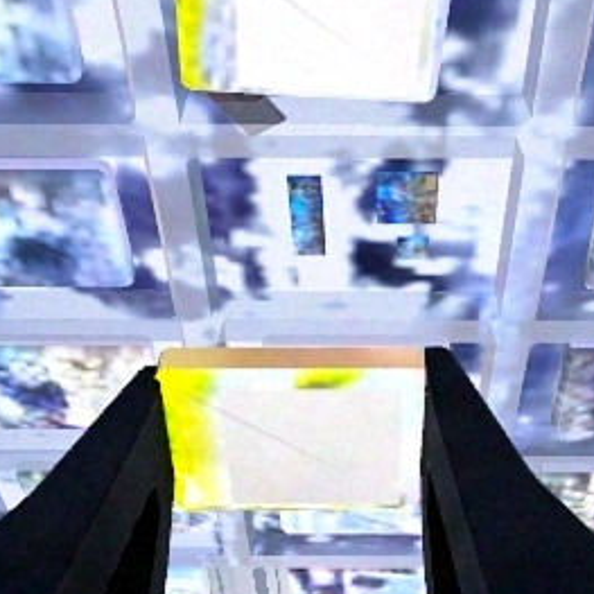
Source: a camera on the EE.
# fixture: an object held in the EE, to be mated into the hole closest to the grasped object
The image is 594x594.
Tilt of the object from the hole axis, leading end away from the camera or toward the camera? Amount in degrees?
9 deg away
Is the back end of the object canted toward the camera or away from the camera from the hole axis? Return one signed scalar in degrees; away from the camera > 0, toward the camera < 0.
-9
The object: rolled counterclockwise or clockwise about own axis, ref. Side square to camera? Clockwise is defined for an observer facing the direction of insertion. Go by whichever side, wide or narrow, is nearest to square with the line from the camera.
Counterclockwise
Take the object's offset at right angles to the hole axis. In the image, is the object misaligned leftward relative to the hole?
Yes
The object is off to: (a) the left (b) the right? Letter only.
a
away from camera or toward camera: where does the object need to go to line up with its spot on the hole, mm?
away from camera, 4.4 mm
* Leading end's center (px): (297, 416)
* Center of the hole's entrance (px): (355, 245)
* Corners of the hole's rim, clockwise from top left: (184, 157), (525, 158), (500, 320), (211, 319)
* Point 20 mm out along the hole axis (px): (354, 355)
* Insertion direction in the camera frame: [0.00, -0.76, 0.64]
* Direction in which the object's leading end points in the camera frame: [-0.01, -0.65, 0.76]
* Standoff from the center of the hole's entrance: 32.7 mm
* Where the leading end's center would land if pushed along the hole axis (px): (306, 224)
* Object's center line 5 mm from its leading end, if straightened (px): (296, 450)
